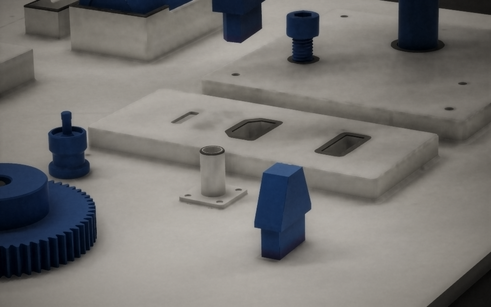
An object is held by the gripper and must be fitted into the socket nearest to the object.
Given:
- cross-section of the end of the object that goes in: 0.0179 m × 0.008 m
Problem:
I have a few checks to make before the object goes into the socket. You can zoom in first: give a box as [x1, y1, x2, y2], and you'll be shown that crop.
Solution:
[170, 10, 380, 220]
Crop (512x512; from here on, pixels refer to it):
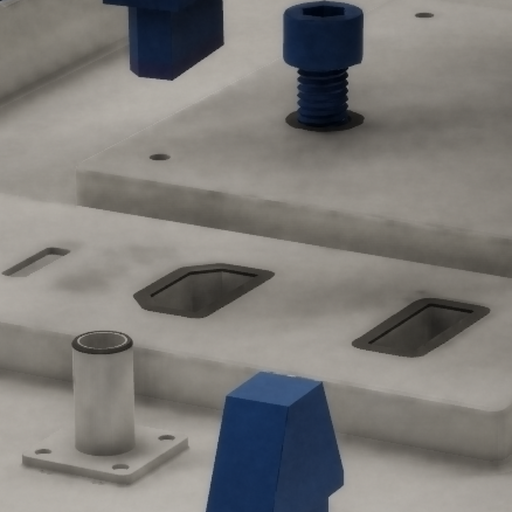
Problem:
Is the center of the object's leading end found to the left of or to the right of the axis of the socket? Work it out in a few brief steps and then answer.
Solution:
Bottom at [173, 60], socket at [198, 288]
Gap along the axis ≈ 33.8 mm
Pushed straight in, it lands at [178, 281]
Its miss has a component of 19.6 px to the left
Scale that way ≈ 6.82 px/mm
Offset = 19.6 / 6.82 = 2.9 mm
Answer: left
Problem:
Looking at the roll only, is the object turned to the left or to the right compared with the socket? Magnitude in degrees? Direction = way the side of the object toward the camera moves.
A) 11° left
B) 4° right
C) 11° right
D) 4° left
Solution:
B
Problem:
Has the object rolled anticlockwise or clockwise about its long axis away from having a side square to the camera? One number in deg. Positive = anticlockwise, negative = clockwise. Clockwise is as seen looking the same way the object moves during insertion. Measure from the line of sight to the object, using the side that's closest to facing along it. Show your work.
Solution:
Across its bottom, its midline runs from [149, 57] to [198, 63]
Square to the camera, that would run from [146, 61] to [201, 59]
So it's rolled about 25° clockwise
Answer: -25
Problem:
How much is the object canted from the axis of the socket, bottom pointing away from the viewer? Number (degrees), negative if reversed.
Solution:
1
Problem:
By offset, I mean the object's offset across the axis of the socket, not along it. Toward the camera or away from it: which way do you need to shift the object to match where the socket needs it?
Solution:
Toward
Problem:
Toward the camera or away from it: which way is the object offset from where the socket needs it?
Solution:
Away
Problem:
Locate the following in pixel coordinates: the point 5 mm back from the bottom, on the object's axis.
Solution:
[172, 27]
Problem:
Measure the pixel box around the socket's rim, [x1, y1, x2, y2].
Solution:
[150, 269, 253, 311]
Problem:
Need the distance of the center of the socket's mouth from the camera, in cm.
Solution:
69.7 cm
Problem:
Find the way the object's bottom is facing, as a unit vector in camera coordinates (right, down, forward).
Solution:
[0.02, 0.93, 0.37]
